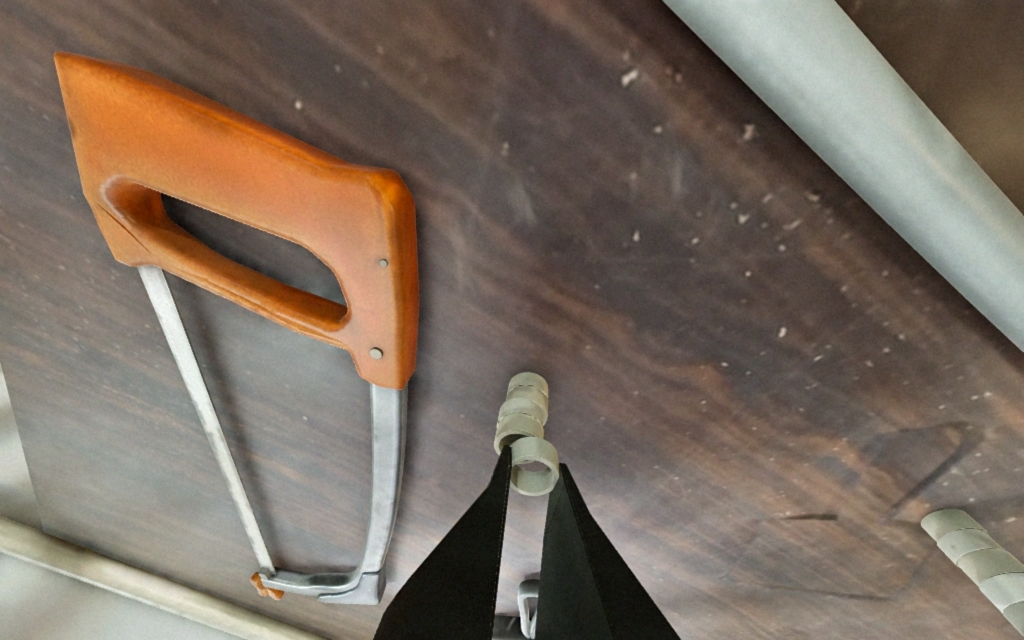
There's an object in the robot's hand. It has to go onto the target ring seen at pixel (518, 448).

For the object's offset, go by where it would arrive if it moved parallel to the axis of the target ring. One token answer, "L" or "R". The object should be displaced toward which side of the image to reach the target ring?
L
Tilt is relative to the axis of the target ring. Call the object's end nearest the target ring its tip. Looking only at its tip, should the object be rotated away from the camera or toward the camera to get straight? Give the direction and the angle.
Toward the camera, 6°
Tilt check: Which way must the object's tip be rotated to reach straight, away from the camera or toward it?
The tip must be rotated 6° toward the camera.
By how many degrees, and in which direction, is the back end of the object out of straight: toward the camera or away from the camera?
6°, toward the camera
